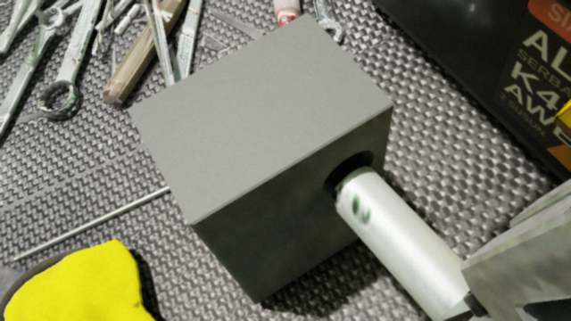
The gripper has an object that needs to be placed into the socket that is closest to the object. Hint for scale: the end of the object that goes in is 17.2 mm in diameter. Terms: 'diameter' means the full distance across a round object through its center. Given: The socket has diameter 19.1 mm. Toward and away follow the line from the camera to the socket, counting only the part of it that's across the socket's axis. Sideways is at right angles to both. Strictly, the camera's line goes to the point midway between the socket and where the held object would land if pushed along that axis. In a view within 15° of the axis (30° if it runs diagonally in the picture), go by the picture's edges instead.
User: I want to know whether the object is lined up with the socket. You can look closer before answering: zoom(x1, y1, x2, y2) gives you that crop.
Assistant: zoom(240, 41, 520, 321)
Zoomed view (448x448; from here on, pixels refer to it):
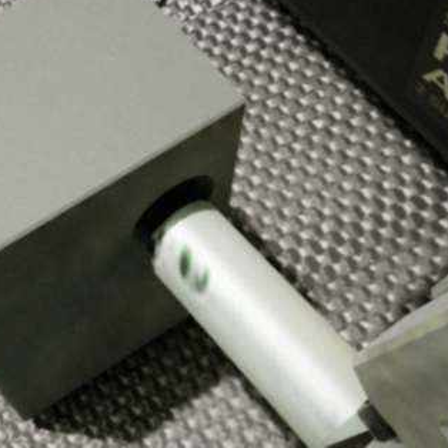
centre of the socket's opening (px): (173, 210)
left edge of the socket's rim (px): (134, 240)
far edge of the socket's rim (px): (184, 224)
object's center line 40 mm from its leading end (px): (326, 392)
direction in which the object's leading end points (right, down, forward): [-0.59, -0.68, 0.43]
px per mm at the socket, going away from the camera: 1.9
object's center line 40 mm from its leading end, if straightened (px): (311, 403)
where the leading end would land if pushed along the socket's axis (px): (170, 223)
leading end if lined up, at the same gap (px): (178, 216)

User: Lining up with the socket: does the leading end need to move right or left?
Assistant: right

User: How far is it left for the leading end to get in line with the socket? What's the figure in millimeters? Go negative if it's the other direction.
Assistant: -2.2

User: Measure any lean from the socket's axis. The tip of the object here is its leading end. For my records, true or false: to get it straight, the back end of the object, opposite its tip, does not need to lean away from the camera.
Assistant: True

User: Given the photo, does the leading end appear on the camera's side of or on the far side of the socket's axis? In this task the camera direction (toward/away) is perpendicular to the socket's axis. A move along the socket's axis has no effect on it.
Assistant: far side

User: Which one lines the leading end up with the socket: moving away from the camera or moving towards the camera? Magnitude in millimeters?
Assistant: towards, 4.5 mm
